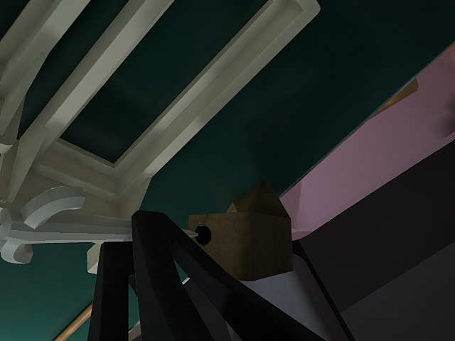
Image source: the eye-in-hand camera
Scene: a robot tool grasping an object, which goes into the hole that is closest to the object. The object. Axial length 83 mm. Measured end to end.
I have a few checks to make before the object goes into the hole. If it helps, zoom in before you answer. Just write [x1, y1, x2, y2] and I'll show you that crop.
[160, 190, 260, 290]
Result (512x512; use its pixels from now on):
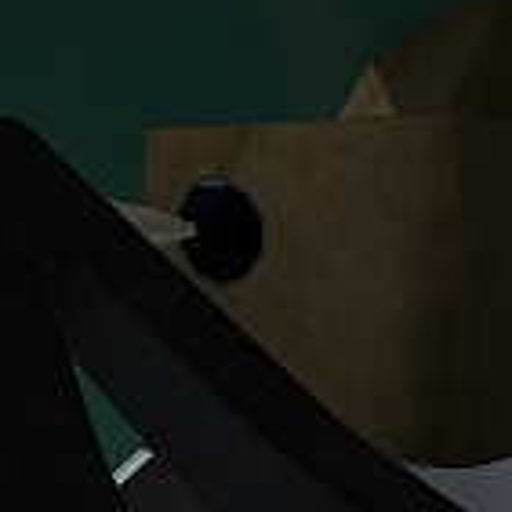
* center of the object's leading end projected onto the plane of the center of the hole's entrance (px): (203, 229)

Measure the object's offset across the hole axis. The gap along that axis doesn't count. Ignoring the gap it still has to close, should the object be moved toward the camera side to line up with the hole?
Yes
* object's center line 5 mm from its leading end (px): (158, 227)
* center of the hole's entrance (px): (218, 229)
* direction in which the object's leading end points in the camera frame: [0.50, 0.19, 0.84]
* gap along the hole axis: 1.9 mm
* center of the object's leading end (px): (192, 229)
